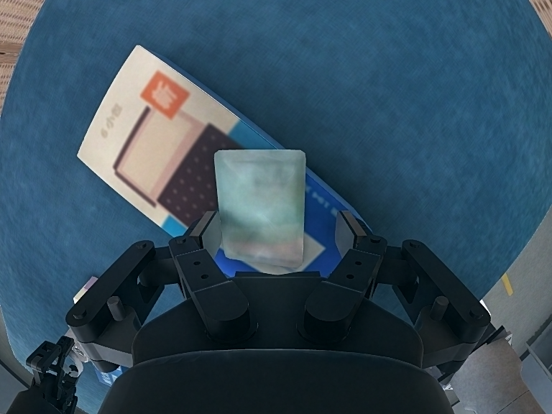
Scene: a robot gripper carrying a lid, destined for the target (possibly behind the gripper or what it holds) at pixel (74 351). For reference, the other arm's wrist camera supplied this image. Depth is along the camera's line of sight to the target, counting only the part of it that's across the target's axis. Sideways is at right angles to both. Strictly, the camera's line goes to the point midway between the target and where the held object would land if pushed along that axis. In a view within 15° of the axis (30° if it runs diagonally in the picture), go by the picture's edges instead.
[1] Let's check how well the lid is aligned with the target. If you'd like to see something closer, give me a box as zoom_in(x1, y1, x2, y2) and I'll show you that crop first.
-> zoom_in(30, 300, 130, 400)
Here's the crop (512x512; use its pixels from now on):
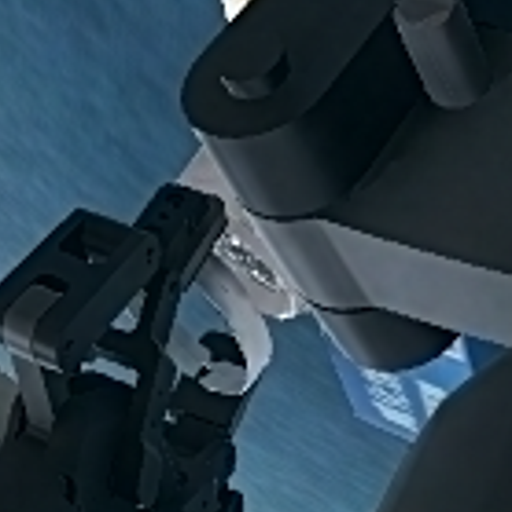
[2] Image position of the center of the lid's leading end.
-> (200, 294)
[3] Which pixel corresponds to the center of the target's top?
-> (229, 265)
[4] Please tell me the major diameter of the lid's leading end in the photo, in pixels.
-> 192 px
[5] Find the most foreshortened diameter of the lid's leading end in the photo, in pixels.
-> 74 px
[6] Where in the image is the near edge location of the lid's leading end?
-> (224, 262)
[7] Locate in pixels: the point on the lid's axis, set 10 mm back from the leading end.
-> (181, 311)
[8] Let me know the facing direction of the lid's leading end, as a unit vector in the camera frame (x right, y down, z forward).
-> [0.01, -0.12, 0.99]
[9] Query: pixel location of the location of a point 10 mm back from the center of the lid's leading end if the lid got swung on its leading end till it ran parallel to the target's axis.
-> (185, 317)
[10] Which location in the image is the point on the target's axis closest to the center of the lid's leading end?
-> (207, 298)
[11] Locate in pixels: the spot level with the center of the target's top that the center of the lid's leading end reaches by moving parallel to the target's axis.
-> (221, 261)
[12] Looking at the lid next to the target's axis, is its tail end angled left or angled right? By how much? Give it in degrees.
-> Left, 11°
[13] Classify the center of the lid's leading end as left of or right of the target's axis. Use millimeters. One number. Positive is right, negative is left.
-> -3
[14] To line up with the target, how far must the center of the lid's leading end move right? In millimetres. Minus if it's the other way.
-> +3
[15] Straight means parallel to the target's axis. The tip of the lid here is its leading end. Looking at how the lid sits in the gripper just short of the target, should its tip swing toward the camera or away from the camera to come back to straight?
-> Its tip should swing 9° toward the camera.
